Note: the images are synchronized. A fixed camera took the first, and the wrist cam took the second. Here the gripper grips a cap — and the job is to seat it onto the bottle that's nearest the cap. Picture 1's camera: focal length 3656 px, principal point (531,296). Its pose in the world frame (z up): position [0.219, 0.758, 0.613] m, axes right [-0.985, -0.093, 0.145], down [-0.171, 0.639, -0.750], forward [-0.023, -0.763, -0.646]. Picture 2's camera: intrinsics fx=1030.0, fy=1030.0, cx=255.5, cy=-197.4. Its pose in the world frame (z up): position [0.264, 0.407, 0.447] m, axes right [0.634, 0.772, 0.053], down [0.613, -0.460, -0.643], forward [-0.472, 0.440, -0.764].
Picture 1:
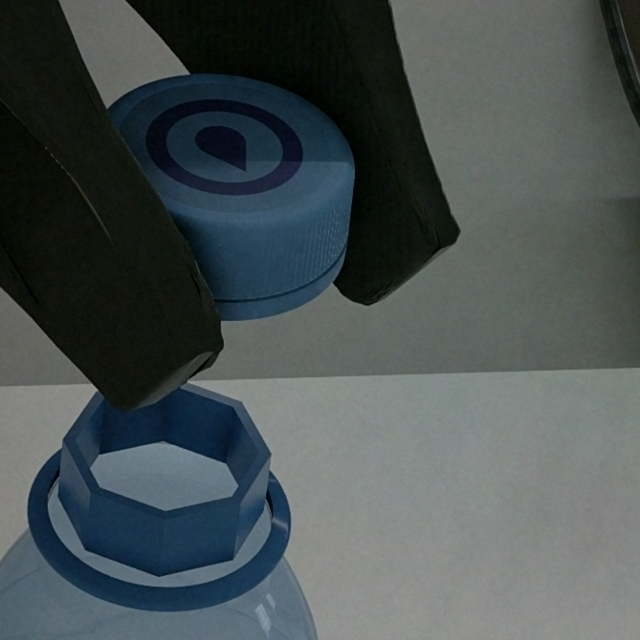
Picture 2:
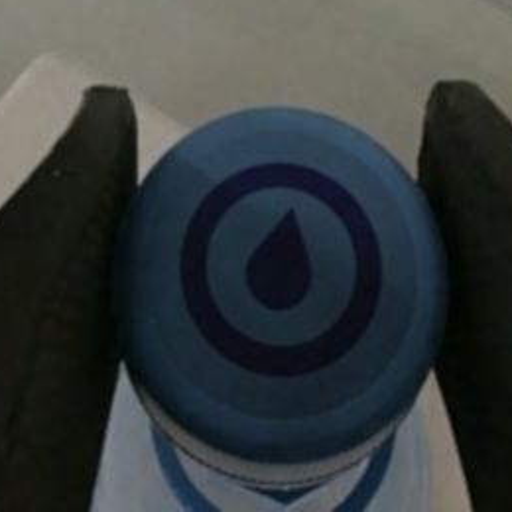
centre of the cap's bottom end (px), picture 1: (212,236)
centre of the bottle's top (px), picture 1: (167,446)
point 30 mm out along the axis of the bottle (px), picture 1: (187,261)
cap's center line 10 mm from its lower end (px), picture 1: (221,169)
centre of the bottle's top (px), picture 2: (279,382)
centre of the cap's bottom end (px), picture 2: (275,301)
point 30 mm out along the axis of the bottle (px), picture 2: (300,319)
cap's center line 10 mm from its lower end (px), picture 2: (279,273)
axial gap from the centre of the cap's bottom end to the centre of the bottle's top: 33 mm
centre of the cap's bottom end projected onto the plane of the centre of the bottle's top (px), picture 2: (257,374)
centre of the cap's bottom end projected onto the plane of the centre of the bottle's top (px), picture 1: (188,440)
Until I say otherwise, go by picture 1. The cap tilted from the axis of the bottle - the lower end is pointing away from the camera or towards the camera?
towards
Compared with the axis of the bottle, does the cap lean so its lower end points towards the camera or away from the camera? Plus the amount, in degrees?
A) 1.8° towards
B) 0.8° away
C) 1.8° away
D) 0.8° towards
A
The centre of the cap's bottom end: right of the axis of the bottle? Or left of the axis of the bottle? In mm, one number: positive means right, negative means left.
3
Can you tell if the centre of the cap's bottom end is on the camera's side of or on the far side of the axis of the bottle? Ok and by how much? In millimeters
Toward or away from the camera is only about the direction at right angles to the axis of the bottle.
far side, 1 mm
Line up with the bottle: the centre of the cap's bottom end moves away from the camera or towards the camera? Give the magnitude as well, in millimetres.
towards, 1 mm
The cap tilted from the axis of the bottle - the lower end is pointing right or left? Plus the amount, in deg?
left, 0.7°
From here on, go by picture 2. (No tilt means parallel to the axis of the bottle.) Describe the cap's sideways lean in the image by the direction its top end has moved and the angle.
Left, 1.7°
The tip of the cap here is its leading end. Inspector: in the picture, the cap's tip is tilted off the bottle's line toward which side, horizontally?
Right
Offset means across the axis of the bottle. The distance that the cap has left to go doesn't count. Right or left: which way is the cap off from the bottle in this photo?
It's off to the left.
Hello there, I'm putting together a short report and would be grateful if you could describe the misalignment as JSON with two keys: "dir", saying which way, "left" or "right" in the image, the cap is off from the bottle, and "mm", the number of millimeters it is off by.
{"dir": "left", "mm": 3}
